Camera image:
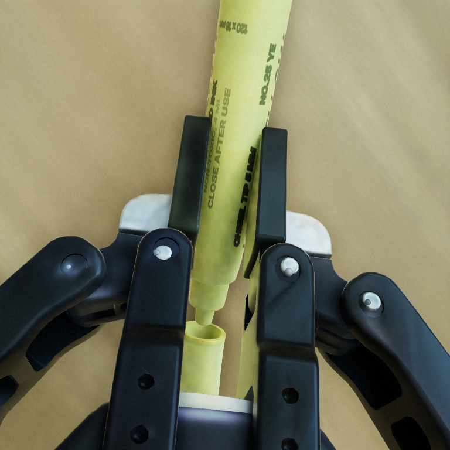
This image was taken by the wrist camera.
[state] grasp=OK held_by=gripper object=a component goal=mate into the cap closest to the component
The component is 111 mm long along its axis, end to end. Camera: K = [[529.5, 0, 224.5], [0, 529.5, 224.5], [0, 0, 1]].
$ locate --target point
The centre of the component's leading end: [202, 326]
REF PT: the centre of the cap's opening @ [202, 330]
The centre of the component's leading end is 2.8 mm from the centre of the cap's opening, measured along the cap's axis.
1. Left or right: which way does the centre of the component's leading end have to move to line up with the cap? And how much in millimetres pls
0 mm

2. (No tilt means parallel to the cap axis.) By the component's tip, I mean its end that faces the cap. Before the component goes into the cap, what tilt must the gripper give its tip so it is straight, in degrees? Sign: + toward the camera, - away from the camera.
+9°

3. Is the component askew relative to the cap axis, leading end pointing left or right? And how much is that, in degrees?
Right, 1 degree

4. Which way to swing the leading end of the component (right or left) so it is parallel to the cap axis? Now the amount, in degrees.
Left, 1 degree

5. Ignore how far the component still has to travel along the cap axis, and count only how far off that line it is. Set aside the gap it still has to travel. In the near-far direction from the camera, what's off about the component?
It's too near the camera.

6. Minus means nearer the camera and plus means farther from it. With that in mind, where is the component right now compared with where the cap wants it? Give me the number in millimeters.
-4 mm

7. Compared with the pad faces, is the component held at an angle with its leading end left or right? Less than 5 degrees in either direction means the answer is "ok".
ok
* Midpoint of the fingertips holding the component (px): [231, 144]
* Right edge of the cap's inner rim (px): [221, 333]
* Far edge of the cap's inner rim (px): [204, 323]
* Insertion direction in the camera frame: [-0.18, 0.96, 0.21]
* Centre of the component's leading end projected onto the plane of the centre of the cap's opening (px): [200, 334]
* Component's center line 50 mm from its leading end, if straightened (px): [230, 173]
